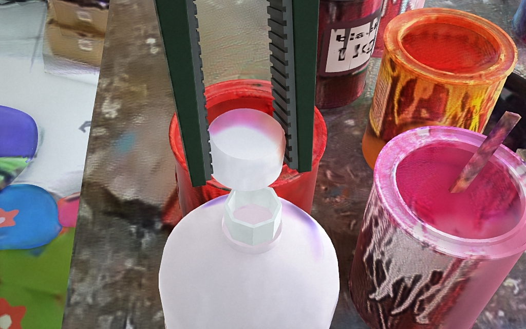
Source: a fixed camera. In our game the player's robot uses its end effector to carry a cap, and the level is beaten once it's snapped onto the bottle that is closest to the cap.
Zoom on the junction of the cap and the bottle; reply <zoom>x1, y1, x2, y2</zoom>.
<zoom>140, 100, 310, 270</zoom>
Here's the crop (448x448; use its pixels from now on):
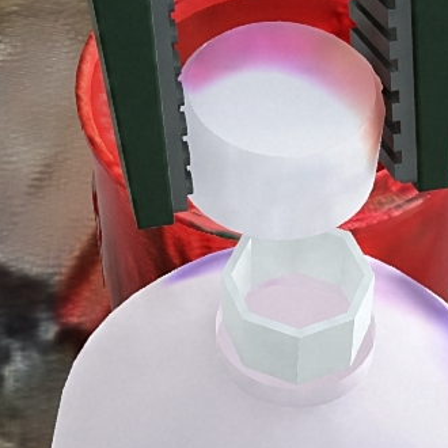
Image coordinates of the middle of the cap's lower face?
(276, 162)
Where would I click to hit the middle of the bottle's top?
(297, 274)
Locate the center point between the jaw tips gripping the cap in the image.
(279, 154)
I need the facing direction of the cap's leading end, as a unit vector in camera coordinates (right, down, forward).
[-0.07, 0.61, 0.79]
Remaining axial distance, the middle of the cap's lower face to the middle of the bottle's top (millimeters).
19 mm
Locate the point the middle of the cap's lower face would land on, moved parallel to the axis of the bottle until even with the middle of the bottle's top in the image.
(274, 248)
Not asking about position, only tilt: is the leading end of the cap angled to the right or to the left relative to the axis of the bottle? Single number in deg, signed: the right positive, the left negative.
-2
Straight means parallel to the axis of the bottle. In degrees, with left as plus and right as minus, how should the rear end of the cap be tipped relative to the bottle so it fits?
+2°
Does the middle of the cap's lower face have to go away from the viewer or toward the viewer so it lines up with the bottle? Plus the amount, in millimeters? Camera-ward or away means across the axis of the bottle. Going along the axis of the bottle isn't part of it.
5 mm toward
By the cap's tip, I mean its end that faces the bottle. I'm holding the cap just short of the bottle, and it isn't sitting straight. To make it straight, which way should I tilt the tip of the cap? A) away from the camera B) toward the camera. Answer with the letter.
B
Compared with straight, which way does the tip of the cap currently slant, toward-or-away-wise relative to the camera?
Away from the camera
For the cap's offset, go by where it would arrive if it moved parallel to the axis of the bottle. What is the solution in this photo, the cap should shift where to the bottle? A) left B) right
B
